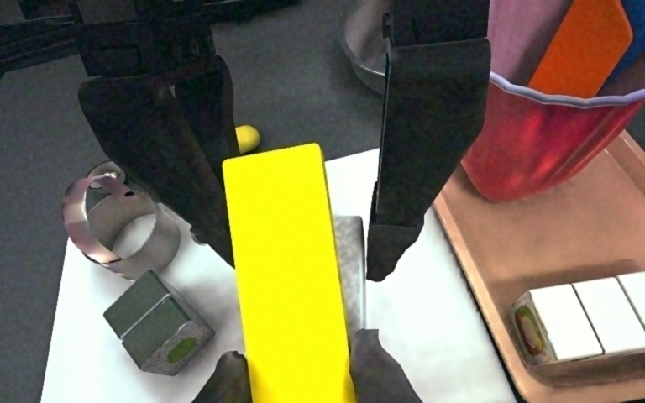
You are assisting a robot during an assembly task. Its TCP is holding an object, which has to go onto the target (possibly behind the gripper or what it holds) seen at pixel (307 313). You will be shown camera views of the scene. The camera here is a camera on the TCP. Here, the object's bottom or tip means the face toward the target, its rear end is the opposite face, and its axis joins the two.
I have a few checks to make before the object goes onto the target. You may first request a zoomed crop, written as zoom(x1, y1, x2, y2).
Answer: zoom(120, 53, 470, 403)
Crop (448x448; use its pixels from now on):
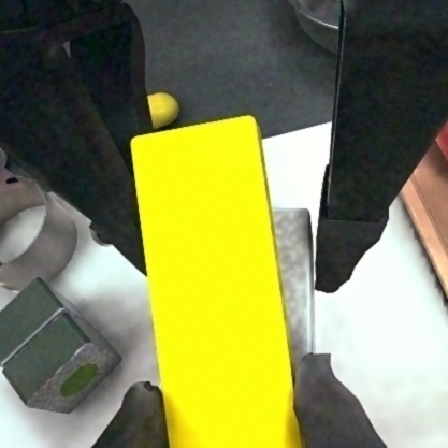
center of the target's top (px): (239, 333)
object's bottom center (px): (227, 309)
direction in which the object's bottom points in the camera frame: [0.10, 0.07, 0.99]
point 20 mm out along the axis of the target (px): (223, 310)
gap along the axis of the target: 20.8 mm
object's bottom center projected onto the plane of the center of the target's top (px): (243, 333)
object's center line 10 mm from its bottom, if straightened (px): (216, 295)
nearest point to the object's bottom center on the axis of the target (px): (223, 309)
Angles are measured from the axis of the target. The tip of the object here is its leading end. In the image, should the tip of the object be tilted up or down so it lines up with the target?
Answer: down
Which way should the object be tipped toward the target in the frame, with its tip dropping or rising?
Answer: dropping
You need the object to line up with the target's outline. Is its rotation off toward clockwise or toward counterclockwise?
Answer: It's off toward counterclockwise.
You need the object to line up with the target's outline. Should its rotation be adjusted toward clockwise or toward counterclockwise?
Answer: It should be adjusted toward clockwise.
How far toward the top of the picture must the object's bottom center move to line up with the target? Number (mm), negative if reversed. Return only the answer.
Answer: 0.1
